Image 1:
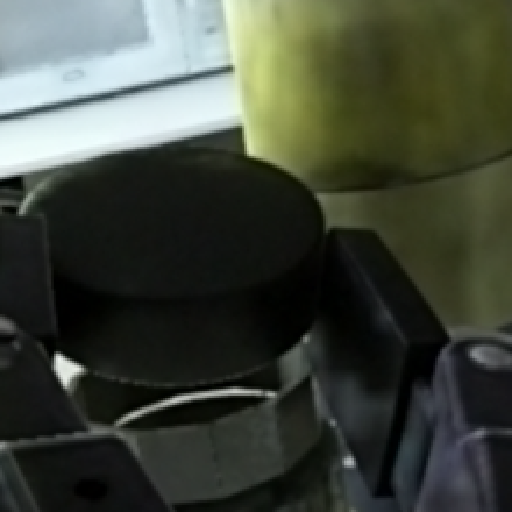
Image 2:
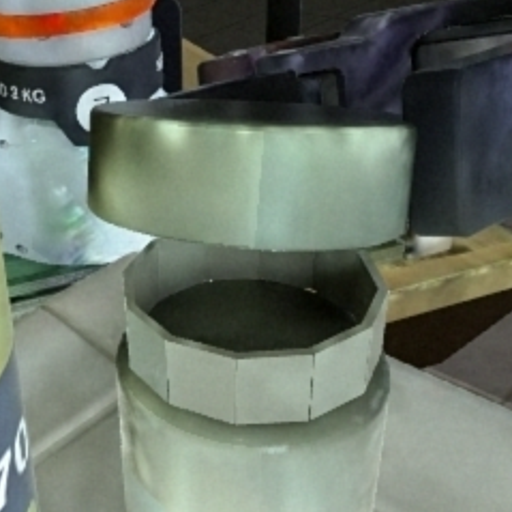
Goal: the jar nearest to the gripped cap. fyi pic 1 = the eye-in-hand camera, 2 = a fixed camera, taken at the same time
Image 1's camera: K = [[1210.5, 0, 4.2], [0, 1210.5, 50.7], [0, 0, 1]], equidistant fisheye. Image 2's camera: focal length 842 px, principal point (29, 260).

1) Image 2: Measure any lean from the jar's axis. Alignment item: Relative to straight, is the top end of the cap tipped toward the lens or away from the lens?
The top end is tipped 18° away from the lens.
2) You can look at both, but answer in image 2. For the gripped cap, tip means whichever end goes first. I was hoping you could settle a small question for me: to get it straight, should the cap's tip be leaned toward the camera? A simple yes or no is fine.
No
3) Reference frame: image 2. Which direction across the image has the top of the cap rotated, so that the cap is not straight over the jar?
Right
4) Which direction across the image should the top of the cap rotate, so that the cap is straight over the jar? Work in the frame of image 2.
Left
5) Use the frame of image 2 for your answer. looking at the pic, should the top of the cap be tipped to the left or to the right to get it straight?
left
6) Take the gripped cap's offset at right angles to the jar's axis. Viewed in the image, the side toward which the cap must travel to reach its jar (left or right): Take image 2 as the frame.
Right
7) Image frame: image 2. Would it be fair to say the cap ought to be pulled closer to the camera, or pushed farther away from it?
pushed
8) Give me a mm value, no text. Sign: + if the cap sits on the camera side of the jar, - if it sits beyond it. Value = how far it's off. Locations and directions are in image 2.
1.8
